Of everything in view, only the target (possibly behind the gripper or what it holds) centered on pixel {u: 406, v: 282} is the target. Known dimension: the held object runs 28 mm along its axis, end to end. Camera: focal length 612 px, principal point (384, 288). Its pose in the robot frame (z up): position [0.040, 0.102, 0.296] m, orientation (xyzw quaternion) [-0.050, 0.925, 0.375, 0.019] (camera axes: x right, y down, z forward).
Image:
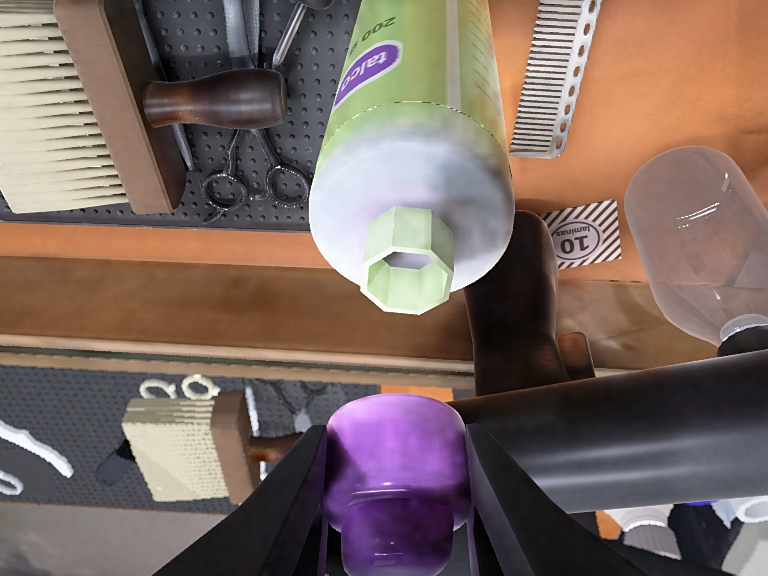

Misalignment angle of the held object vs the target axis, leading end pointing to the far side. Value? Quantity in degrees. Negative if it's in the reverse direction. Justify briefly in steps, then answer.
If it were straight, the held object would be seen about 57° from end-on
It's seen about 61° from end-on
Its tail end leans 61 - 57 = 4° to the far side, so its leading end points to the near side
Answer: -4
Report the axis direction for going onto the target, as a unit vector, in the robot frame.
[0.00, 0.00, -1.00]
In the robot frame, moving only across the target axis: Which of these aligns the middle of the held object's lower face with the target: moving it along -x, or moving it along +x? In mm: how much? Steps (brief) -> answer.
Move right ≈ 0.2 mm, along [-1.00, -0.05, 0.00]
Move to the far side ≈ -7.3 mm, along [-0.05, 1.00, 0.00]
x: 0.2 × -1.0 + -7.3 × -0.05 = 0.2 mm
Answer: +x, 0.2 mm
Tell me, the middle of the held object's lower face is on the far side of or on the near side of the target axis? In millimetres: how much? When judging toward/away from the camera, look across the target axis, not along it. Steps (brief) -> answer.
Leading end at (395, 427), target at (406, 282)
Gap along the axis ≈ 34.4 mm
Pushed straight on, it lands at (403, 304)
Its miss has a component of 22.3 px to the far side
Scale that way ≈ 3.04 px/mm
Offset = 22.3 / 3.04 = 7.3 mm
Answer: Far side, 7.3 mm
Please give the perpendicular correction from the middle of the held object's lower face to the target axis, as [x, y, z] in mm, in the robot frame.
[0.1, -7.3, 0.0]
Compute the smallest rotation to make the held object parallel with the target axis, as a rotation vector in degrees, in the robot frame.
[4, 5, 0]
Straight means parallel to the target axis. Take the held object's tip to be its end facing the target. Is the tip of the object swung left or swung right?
It's swung left.
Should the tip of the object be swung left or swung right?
It should be swung right.
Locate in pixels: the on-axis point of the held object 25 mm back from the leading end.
(398, 558)
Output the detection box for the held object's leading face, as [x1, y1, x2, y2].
[325, 390, 464, 459]
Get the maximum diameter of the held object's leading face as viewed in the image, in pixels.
139 px
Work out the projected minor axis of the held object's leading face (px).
69 px
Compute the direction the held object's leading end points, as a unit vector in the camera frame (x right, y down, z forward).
[-0.01, -0.74, 0.67]
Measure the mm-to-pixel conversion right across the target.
4.3
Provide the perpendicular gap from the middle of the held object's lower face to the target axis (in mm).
7.3 mm
